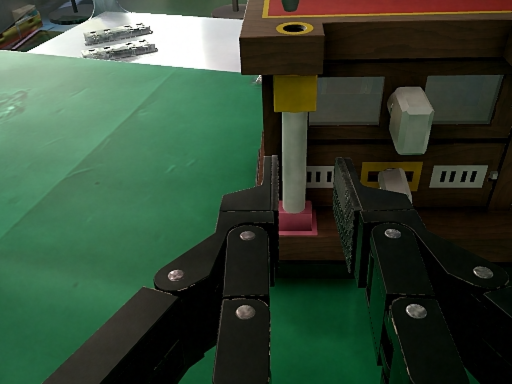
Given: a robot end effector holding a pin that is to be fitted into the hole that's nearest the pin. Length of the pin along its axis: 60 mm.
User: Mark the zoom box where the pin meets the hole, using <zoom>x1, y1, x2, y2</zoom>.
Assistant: <zoom>230, 0, 330, 100</zoom>
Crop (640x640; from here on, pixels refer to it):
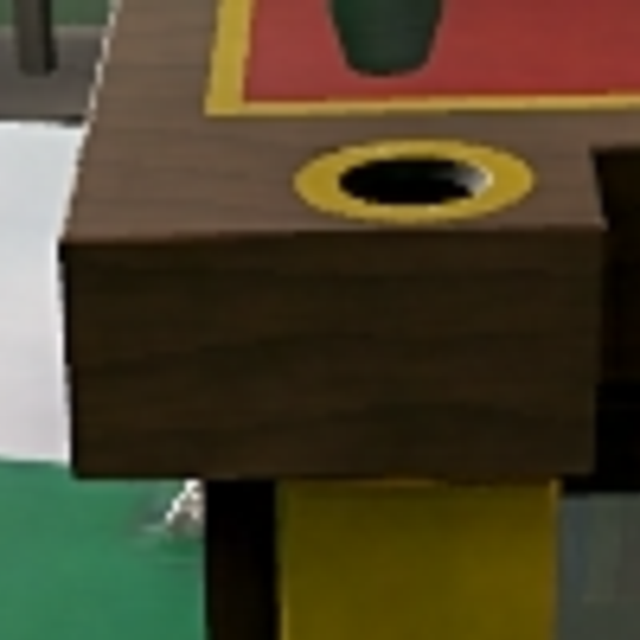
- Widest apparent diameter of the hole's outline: 132 px
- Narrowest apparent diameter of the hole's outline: 44 px
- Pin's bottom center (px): x=387, y=70
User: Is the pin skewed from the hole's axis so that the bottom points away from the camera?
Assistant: No
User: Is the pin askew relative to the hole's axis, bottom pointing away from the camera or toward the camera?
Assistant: Toward
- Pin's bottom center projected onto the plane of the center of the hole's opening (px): x=386, y=216
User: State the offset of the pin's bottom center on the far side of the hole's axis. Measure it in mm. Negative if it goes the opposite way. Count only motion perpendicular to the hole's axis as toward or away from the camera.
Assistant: -5.8
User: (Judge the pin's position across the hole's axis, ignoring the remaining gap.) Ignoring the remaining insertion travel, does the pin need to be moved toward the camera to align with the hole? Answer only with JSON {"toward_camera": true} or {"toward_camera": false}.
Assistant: {"toward_camera": false}
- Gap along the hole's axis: 7.6 mm
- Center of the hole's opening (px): x=413, y=180
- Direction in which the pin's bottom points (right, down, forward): [0.05, 0.86, 0.51]
